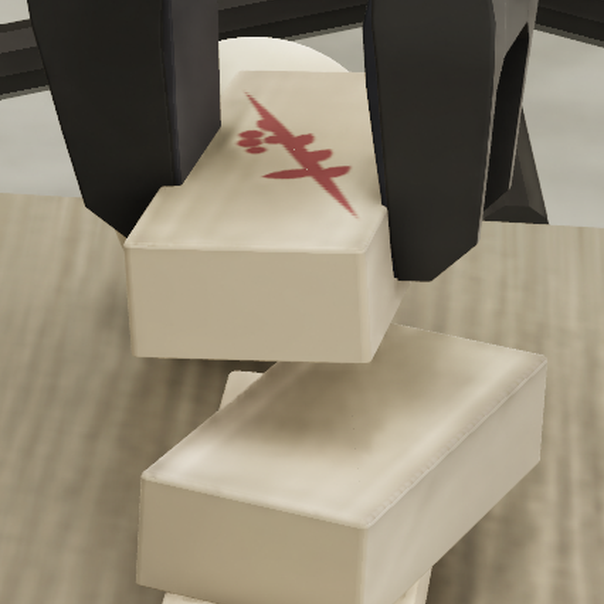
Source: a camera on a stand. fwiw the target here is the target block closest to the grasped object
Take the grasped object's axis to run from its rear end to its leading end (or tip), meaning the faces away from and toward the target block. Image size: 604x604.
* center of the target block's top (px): (351, 410)
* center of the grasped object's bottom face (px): (303, 265)
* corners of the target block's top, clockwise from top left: (134, 471), (335, 307), (553, 354), (368, 524)
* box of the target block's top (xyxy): [134, 307, 553, 524]
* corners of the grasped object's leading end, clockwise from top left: (243, 175), (463, 180), (370, 365), (130, 358)
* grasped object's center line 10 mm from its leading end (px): (299, 189)
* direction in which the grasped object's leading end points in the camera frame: [0.03, 0.93, 0.38]
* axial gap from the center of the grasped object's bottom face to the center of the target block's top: 13.5 mm
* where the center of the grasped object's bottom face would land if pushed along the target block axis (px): (297, 366)
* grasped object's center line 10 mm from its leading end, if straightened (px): (308, 189)

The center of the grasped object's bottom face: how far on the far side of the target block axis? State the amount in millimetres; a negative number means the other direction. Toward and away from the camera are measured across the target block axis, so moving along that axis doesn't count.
+13.1

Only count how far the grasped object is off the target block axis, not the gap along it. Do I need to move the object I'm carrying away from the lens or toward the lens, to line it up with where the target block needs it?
I need to move it toward the lens.

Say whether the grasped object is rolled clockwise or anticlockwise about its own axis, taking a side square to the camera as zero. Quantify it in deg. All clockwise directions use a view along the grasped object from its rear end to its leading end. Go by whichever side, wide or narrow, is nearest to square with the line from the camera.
clockwise, 13.3°

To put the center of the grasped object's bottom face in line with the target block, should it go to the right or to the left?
right

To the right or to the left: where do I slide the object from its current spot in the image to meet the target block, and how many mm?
To the right, 7.0 mm

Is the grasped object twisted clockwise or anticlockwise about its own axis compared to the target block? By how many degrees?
anticlockwise, 11.4°

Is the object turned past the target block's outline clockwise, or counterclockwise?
counterclockwise
